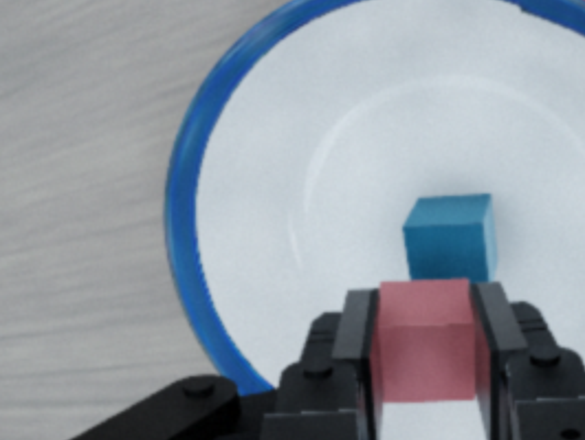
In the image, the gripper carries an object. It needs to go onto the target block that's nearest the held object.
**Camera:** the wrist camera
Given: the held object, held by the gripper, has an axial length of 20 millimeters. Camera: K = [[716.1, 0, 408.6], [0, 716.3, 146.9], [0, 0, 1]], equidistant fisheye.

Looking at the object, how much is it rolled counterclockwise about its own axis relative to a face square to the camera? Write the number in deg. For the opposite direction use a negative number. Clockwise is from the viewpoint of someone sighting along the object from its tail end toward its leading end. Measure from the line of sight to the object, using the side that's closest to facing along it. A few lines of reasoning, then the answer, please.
Across its leading end, its midline runs from x=381, y=318 to x=468, y=315
Square to the camera, that would run from x=381, y=318 to x=468, y=314
So it's rolled about 1° clockwise
Final answer: -1

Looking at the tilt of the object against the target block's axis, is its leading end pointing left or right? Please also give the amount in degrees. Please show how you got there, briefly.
Leading end at x=425, y=316
20 mm back along its center line: x=427, y=364
If it were straight, that would be at x=407, y=364
The difference has a component of 19.0 px right
At about 4.79 px/mm, that's 19.0 / 4.79 = 4.0 mm
Its tail end leans asin(4.0 / 20) = 12° that way, so its leading end points left
Final answer: Left, 12°

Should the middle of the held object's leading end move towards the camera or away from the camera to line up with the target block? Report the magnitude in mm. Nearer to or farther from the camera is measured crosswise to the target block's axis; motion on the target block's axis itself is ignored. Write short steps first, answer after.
Leading end at x=425, y=316, target block at x=446, y=262
Gap along the axis ≈ 15.2 mm
Pushed straight on, it lands at x=436, y=286
Its miss has a component of 26.2 px away from the camera
Scale that way ≈ 3.5 px/mm
Offset = 26.2 / 3.5 = 7.5 mm
Final answer: Towards, 7.5 mm

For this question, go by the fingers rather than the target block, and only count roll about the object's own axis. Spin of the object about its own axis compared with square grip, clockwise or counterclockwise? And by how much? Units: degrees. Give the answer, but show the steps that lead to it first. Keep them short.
Across its leading end, its midline runs from x=381, y=318 to x=468, y=315
Square in the fingers, that would run from x=381, y=318 to x=468, y=314
So it's rolled about 1° clockwise
Final answer: Clockwise, 1°

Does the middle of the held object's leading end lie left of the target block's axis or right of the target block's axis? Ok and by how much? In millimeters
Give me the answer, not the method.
Left, 0.3 mm

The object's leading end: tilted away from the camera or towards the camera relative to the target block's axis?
Away

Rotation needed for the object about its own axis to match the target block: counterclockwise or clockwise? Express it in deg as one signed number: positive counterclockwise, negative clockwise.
6

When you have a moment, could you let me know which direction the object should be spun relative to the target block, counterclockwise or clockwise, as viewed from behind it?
Counterclockwise
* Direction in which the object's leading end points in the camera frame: [-0.01, -0.29, 0.96]
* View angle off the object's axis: 30°
